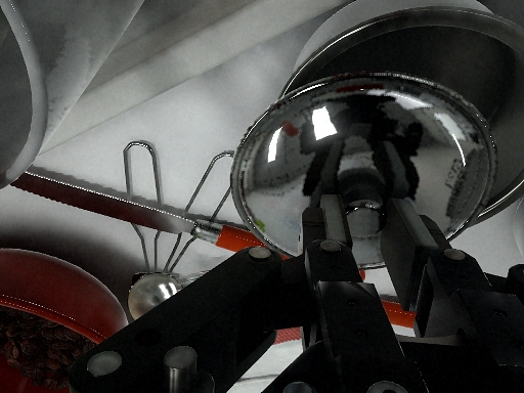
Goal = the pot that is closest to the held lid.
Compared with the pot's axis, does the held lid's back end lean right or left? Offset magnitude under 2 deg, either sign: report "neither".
neither
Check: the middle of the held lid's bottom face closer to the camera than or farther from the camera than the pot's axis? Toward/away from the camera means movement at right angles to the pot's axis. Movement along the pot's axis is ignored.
farther
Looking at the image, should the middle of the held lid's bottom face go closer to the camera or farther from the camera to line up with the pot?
closer
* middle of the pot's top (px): (409, 149)
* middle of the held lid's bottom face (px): (358, 185)
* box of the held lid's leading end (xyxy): [230, 69, 496, 266]
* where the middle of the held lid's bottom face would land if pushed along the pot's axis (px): (358, 180)
